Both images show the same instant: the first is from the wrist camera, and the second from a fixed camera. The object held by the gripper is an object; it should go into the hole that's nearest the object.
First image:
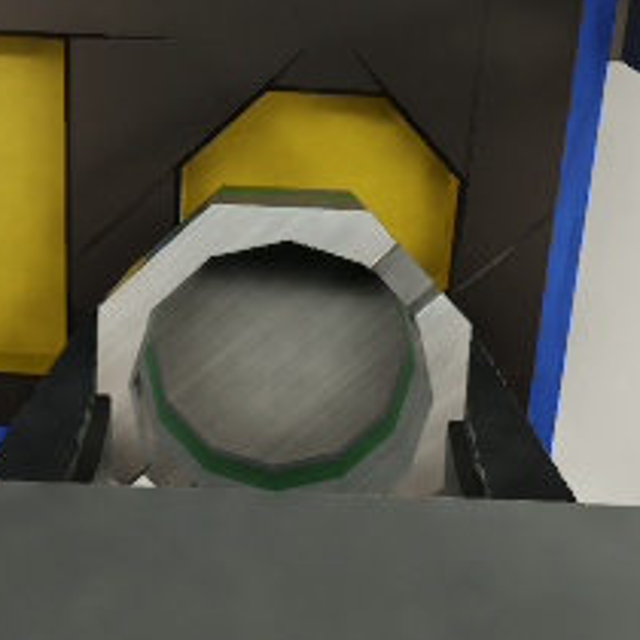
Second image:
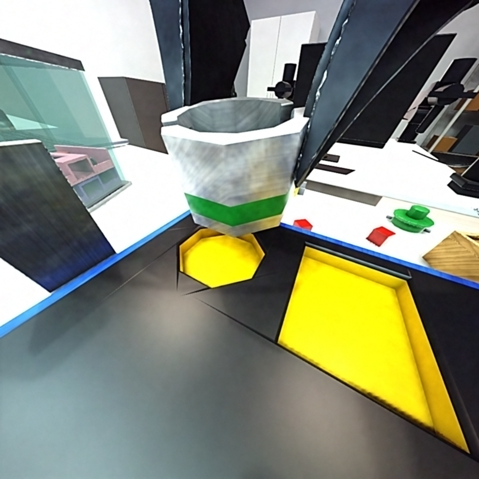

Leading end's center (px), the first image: [279, 337]
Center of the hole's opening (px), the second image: [222, 247]
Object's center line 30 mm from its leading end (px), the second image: [235, 112]
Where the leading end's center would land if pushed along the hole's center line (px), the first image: [278, 270]
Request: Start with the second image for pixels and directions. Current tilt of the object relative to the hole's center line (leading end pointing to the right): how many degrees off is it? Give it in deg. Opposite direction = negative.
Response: 6
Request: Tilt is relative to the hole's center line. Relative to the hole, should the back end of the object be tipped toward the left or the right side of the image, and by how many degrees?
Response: Toward the right side, 6 degrees
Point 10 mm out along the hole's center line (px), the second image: [221, 233]
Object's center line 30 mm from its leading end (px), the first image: [281, 391]
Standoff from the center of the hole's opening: 2.70 cm
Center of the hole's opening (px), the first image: [315, 232]
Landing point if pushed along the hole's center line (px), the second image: [237, 243]
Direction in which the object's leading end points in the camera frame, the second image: [0.04, 0.62, 0.78]
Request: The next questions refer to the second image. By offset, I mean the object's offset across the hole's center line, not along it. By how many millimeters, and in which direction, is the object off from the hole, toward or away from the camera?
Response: 3.1 mm away from the camera
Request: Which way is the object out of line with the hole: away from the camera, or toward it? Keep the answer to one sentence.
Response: It is out of line away from the camera.
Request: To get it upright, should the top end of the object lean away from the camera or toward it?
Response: away
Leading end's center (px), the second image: [239, 198]
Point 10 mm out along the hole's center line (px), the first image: [317, 252]
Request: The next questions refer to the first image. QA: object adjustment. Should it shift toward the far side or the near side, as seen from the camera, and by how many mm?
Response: Near side, 6.2 mm
